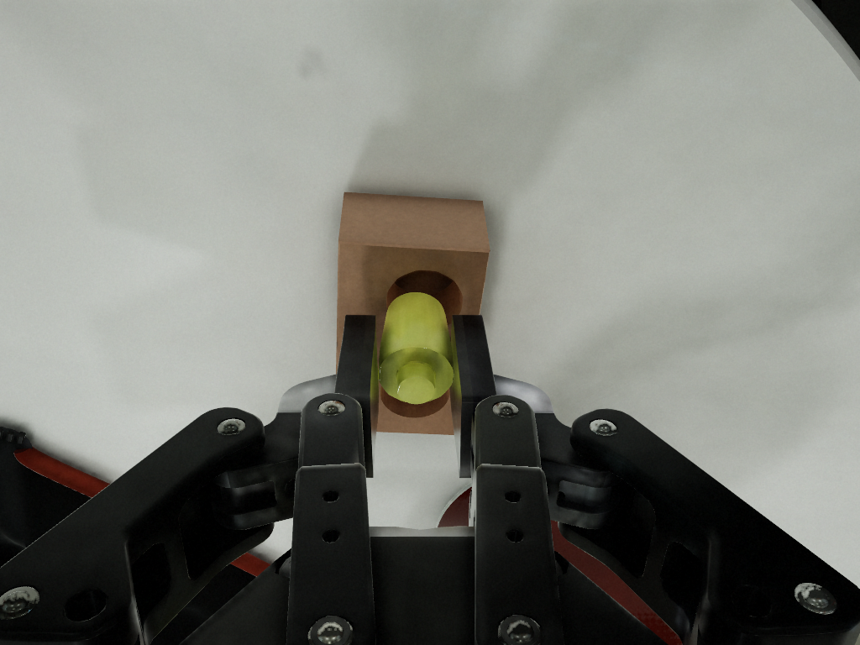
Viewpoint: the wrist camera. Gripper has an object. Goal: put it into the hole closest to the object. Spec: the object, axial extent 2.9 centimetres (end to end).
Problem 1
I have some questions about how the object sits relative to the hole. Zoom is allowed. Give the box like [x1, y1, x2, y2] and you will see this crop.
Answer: [270, 210, 490, 430]
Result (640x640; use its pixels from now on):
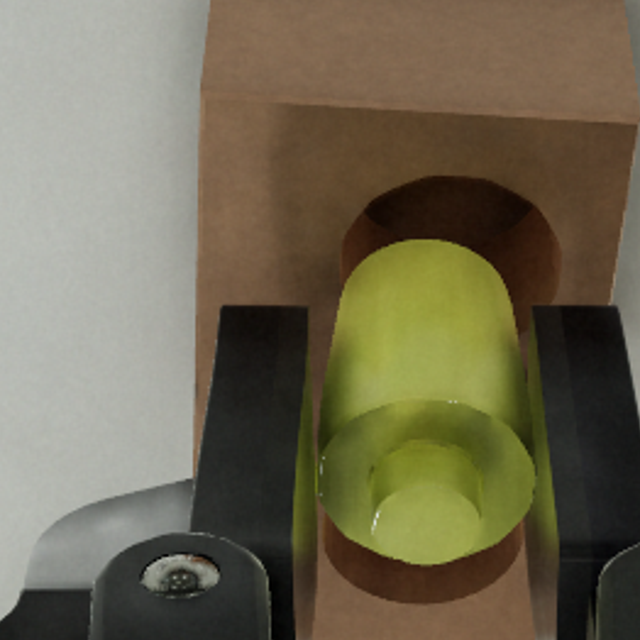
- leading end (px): (424, 306)
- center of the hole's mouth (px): (450, 267)
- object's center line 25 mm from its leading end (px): (425, 493)
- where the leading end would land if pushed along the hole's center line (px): (424, 289)
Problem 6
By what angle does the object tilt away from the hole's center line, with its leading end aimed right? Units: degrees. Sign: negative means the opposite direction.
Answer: 0
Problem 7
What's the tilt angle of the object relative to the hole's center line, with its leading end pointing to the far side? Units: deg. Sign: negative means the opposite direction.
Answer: 1
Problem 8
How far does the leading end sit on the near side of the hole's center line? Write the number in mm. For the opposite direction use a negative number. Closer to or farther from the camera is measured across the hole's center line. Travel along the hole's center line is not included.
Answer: -2
